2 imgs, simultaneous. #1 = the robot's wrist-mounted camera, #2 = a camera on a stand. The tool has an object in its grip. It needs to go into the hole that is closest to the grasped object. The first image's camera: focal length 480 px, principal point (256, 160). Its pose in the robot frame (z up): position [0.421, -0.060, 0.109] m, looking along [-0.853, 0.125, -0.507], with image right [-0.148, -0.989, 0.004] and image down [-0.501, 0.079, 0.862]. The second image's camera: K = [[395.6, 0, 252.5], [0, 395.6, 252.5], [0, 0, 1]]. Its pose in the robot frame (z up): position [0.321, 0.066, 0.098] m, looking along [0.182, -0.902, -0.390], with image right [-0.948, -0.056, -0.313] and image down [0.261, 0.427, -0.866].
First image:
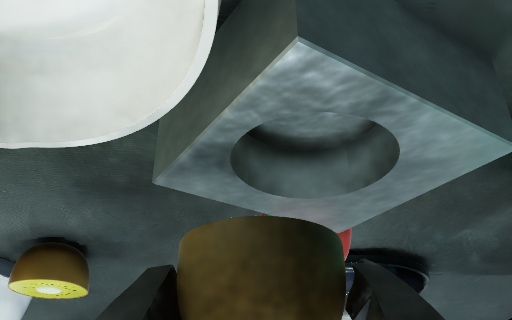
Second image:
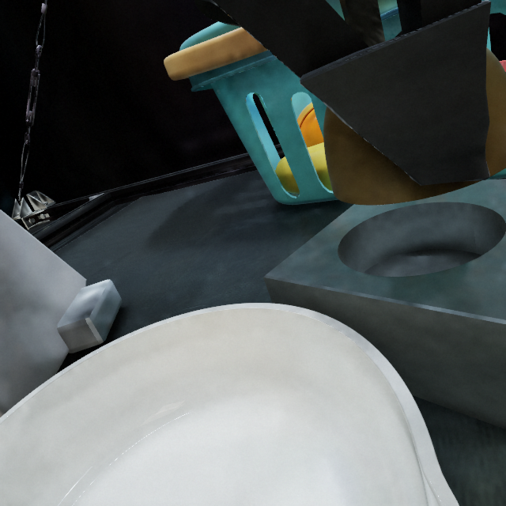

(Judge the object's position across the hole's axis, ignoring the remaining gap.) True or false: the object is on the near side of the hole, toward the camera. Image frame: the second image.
True
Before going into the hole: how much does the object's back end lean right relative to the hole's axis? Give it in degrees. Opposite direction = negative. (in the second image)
-1
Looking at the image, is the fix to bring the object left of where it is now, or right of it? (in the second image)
The fix is to bring it left.
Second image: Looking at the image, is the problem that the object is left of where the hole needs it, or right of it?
It's right of it.
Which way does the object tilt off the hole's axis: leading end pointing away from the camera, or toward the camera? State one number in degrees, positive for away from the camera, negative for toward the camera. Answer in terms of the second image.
-1
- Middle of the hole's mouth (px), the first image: (312, 161)
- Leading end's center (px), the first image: (259, 246)
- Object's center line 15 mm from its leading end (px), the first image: (260, 299)
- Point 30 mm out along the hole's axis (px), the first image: (319, 255)
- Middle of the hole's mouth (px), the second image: (415, 234)
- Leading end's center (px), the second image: (418, 172)
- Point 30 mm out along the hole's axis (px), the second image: (399, 147)
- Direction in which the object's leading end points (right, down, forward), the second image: [0.32, 0.87, 0.38]
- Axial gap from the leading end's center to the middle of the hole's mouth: 26.5 mm
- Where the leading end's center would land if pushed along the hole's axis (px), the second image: (432, 256)
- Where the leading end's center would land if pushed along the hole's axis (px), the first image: (258, 165)
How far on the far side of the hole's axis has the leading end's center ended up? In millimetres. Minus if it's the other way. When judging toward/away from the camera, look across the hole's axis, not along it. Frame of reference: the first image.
1.1
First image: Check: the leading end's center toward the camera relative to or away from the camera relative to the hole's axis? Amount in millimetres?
Away, 1.1 mm
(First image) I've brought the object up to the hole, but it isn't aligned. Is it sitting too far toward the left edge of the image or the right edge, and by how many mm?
The left edge, 16.7 mm
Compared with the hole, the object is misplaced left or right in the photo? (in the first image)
Left
